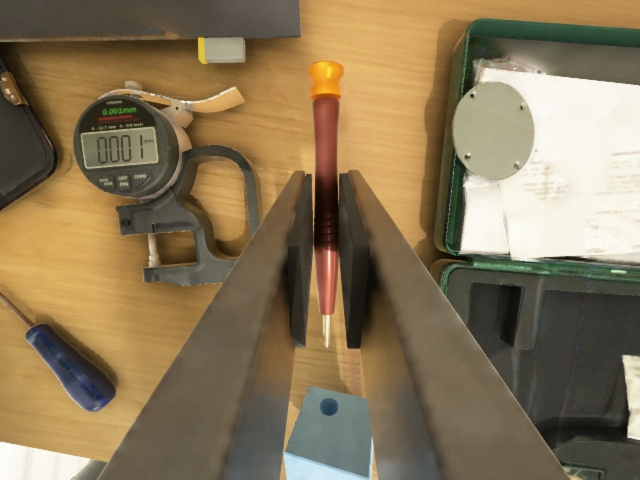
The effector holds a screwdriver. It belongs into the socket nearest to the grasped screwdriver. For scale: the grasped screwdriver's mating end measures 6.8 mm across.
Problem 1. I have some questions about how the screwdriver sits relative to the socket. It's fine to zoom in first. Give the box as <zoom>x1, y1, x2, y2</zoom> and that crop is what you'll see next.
<zoom>250, 260, 420, 430</zoom>
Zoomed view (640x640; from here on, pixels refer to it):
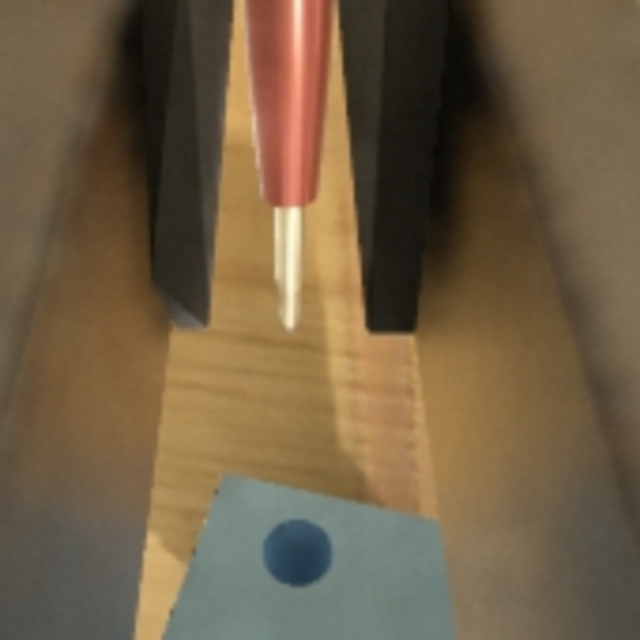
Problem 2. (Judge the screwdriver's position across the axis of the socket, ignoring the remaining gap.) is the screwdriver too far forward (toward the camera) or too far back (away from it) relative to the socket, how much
too far back, 3.1 mm
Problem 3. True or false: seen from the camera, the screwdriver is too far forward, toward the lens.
False
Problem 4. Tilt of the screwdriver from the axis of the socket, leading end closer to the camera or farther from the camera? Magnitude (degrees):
Closer, 1 deg
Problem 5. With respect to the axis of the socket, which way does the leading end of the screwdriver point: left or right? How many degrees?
Left, 1 deg
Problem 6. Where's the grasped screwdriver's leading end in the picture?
[290, 333]
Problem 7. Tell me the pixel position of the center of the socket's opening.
[297, 551]
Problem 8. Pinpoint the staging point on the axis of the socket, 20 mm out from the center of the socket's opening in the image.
[294, 429]
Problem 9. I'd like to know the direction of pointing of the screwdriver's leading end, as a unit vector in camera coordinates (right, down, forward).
[0.01, 0.96, 0.29]
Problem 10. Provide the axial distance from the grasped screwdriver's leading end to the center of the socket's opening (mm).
31.5 mm
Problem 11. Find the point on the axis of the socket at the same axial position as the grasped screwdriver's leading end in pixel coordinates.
[291, 352]
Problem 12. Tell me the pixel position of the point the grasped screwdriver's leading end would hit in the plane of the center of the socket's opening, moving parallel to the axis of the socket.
[296, 529]
